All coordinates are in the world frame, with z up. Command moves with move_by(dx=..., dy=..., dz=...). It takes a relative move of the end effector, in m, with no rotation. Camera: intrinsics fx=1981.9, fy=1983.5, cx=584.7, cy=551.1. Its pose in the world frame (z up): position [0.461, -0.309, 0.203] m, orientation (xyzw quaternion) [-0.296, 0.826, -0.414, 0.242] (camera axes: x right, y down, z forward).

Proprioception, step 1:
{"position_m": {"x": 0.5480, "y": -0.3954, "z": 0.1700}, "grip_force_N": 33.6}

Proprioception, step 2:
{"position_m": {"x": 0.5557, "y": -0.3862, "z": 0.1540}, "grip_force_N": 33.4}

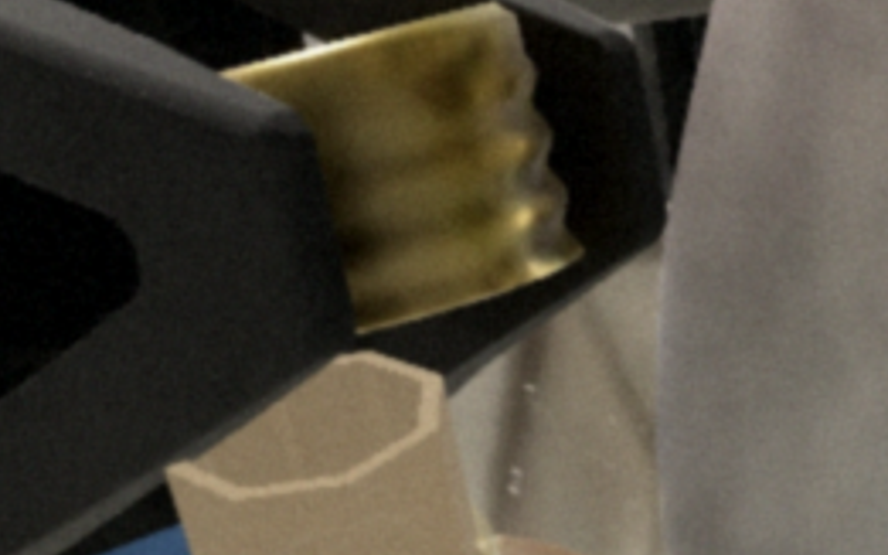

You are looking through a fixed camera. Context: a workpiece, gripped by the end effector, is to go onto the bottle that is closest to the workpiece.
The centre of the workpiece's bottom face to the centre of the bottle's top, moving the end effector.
move_by(dx=0.0035, dy=0.0084, dz=-0.0069)
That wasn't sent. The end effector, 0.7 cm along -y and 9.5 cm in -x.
move_by(dx=-0.0950, dy=-0.0070, dz=0.0000)
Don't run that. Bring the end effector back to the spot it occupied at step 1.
move_by(dx=-0.0077, dy=-0.0092, dz=0.0160)
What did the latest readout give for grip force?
33.4 N
